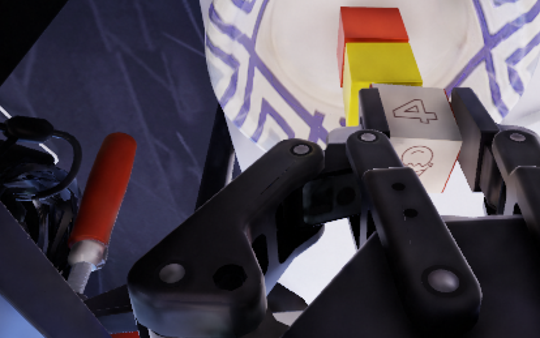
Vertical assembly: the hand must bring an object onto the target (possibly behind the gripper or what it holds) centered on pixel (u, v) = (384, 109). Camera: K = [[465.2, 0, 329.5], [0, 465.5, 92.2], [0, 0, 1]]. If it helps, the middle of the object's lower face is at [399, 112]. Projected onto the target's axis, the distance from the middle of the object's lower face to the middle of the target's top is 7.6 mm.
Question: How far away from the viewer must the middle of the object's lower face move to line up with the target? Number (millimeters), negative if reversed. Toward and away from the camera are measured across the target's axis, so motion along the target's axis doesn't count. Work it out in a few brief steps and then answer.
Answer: Leading end at [399, 112], target at [384, 109]
Gap along the axis ≈ 7.6 mm
Pushed straight on, it lands at [396, 100]
Its miss has a component of 6.3 px toward the viewer
Scale that way ≈ 1.79 px/mm
Offset = 6.3 / 1.79 = 3.5 mm
Answer: 3.5
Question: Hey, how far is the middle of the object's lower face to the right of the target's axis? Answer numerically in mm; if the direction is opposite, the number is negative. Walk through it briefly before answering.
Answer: Leading end at [399, 112], target at [384, 109]
Gap along the axis ≈ 7.6 mm
Pushed straight on, it lands at [396, 100]
Its miss has a component of 14.2 px to the right
Scale that way ≈ 2.43 px/mm
Offset = 14.2 / 2.43 = 5.8 mm
Answer: 5.8
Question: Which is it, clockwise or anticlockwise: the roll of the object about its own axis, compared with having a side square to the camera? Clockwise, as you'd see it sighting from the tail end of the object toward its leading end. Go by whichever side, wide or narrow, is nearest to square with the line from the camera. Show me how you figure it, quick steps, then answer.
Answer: Across its leading end, its midline runs from [363, 110] to [435, 114]
Square to the camera, that would run from [363, 121] to [436, 104]
So it's rolled about 23° clockwise
Answer: clockwise
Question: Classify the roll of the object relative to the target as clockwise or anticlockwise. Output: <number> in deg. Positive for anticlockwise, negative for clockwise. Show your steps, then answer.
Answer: Across its leading end, its midline runs from [363, 110] to [435, 114]
Matched to the target, that would run from [362, 112] to [436, 112]
So it's rolled about 5° clockwise
Answer: -5
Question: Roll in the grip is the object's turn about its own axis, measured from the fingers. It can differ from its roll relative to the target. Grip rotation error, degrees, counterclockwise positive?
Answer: -7°
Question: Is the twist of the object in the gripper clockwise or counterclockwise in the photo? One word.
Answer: clockwise
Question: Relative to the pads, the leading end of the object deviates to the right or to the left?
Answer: left
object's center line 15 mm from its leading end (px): [406, 139]
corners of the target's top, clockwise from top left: [351, 82], [423, 81], [413, 133], [347, 135]
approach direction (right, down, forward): [-0.05, -0.63, 0.77]
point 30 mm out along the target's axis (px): [395, 163]
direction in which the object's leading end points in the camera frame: [-0.04, -0.63, 0.78]
